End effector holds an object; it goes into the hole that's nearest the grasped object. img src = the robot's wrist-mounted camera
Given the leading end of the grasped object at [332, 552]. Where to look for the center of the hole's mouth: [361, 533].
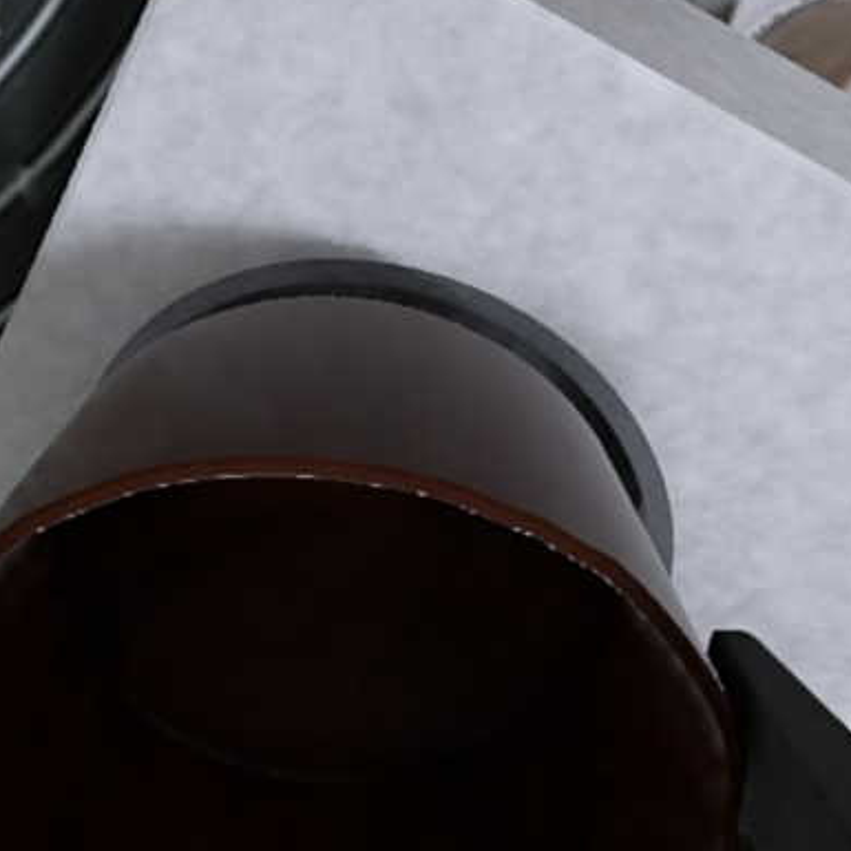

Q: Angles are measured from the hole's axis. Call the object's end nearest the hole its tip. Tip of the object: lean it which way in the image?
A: Right
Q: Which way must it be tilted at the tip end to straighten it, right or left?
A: right
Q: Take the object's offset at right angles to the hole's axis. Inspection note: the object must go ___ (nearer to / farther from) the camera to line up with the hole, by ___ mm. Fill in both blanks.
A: Farther from, 10 mm
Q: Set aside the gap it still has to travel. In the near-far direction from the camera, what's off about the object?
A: It's too near the camera.
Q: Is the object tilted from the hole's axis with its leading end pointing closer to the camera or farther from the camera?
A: farther
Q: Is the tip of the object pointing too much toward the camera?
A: No
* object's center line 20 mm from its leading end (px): [316, 704]
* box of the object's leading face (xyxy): [44, 292, 627, 766]
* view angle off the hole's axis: 38°
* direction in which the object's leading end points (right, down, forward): [0.07, -0.43, 0.90]
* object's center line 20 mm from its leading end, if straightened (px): [282, 701]
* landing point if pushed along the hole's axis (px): [363, 458]
